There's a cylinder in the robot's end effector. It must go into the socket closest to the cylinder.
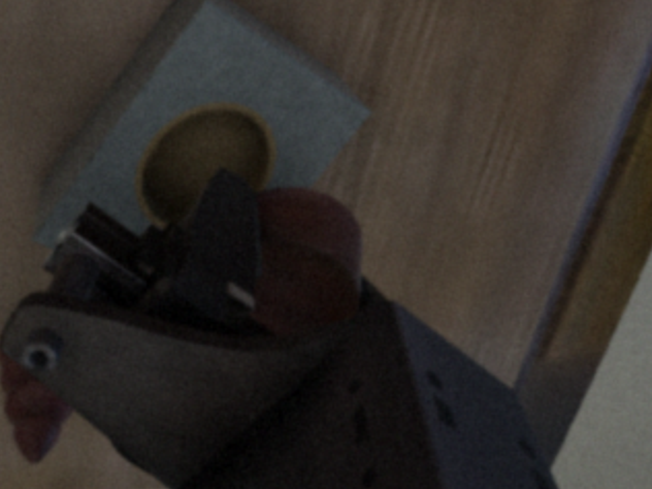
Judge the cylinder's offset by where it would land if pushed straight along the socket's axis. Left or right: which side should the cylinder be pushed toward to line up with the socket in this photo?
left

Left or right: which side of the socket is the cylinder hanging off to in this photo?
right

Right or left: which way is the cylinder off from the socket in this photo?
It's off to the right.

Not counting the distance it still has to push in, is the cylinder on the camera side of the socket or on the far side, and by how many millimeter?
On the far side, 5 mm.

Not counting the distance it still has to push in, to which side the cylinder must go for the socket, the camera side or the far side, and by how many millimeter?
To the camera side, 5 mm.

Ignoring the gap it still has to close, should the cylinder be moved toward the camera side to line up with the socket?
Yes

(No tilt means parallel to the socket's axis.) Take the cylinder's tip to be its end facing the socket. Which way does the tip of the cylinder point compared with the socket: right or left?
Right

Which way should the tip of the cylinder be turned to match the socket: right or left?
Left
